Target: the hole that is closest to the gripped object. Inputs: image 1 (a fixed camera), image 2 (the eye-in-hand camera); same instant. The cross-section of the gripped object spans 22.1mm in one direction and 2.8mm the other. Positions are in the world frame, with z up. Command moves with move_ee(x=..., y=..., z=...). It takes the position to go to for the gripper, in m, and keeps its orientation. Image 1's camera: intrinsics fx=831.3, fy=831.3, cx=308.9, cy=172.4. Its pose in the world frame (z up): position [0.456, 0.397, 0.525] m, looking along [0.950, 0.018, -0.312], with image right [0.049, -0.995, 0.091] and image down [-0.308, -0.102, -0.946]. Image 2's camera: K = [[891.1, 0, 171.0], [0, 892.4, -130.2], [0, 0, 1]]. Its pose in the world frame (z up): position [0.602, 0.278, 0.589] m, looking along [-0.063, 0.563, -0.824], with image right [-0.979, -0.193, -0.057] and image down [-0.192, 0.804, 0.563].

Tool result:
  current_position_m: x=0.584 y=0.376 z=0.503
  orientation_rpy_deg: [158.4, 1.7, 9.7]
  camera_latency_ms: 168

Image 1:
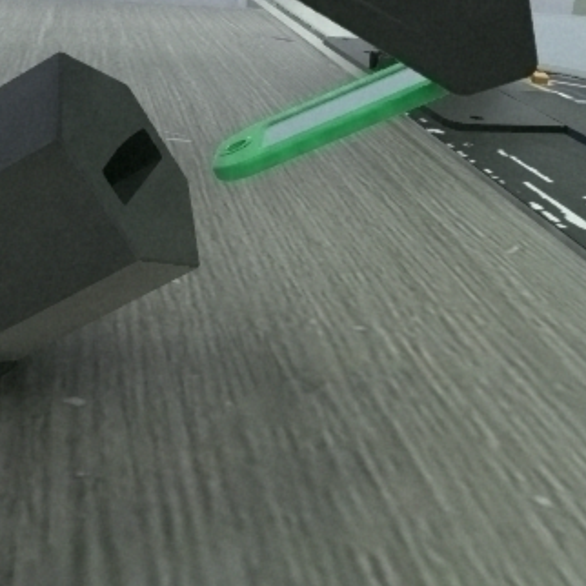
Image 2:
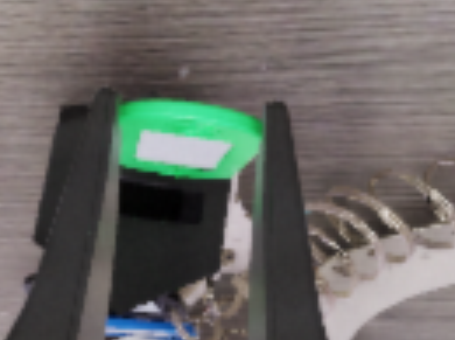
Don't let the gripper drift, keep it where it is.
move_ee(x=0.584, y=0.376, z=0.503)
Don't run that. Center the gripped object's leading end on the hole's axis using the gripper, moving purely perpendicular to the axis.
move_ee(x=0.588, y=0.379, z=0.508)
